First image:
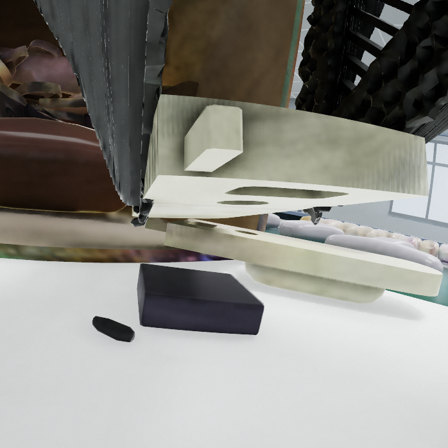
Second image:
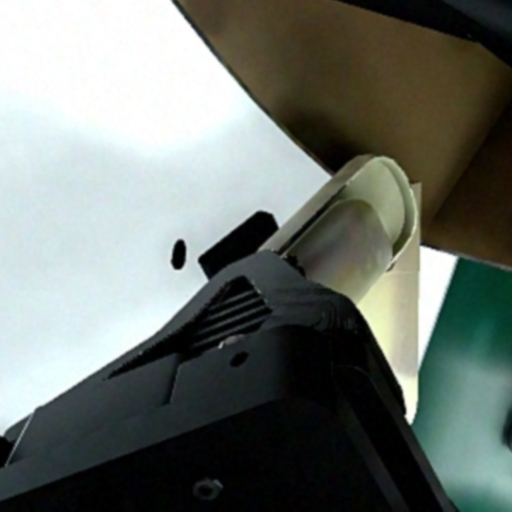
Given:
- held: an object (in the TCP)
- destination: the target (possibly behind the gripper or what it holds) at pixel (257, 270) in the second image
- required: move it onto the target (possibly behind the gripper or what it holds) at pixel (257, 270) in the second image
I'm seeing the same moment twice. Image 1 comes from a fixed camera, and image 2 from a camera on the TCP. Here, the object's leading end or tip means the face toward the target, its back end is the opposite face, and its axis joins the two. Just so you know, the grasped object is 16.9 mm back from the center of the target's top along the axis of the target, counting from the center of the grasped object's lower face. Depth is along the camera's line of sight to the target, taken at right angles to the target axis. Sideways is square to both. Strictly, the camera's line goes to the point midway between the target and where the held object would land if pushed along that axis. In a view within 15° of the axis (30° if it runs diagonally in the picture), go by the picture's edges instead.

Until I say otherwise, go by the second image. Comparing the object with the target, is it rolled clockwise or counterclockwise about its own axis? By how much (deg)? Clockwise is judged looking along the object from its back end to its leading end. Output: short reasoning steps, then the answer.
Across its leading end, its midline runs from (154, 432) to (391, 181)
Matched to the target, that would run from (153, 430) to (391, 182)
So it's rolled about 1° counterclockwise
Final answer: counterclockwise, 1°

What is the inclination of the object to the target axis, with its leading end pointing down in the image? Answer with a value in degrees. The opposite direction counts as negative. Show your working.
Leading end at (290, 287)
10 mm back along its center line: (314, 291)
If it were straight, that would be at (312, 298)
The difference has a component of 6.6 px up in the image
At about 3.62 px/mm, that's 6.6 / 3.62 = 1.8 mm
Its back end leans asin(1.8 / 10) = 10° that way, so its leading end points down in the image
Final answer: +10

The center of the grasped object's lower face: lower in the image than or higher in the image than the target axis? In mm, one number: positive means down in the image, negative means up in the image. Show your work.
Leading end at (290, 287), target at (257, 270)
Gap along the axis ≈ 16.9 mm
Pushed straight on, it lands at (257, 272)
Its miss has a component of 1.8 px down in the image
Scale that way ≈ 3.26 px/mm
Offset = 1.8 / 3.26 = 0.6 mm
Final answer: +0.6
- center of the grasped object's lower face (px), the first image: (211, 209)
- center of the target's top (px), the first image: (195, 281)
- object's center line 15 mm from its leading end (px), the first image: (211, 144)
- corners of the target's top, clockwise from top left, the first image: (139, 261), (231, 272), (268, 306), (143, 294)
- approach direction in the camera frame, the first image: [-0.16, 0.98, 0.12]
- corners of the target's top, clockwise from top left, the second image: (206, 265), (274, 211), (303, 274), (241, 327)
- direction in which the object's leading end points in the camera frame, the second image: [-0.66, -0.01, 0.75]
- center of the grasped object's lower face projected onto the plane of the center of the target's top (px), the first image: (198, 282)
